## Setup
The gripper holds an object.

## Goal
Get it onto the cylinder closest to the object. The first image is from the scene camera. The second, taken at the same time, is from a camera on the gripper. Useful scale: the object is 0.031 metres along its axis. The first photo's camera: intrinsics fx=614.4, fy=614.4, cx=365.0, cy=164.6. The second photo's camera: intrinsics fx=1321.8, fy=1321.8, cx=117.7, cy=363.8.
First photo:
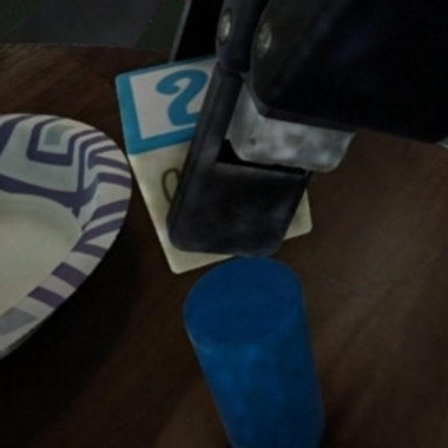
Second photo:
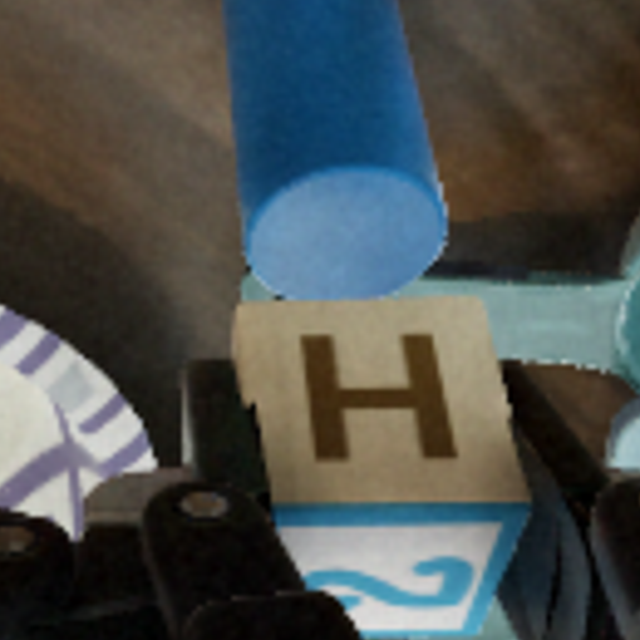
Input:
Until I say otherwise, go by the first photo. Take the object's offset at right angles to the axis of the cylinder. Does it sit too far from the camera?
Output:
Yes.

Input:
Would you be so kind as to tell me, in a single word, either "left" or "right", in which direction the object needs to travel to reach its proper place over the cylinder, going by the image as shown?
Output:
left
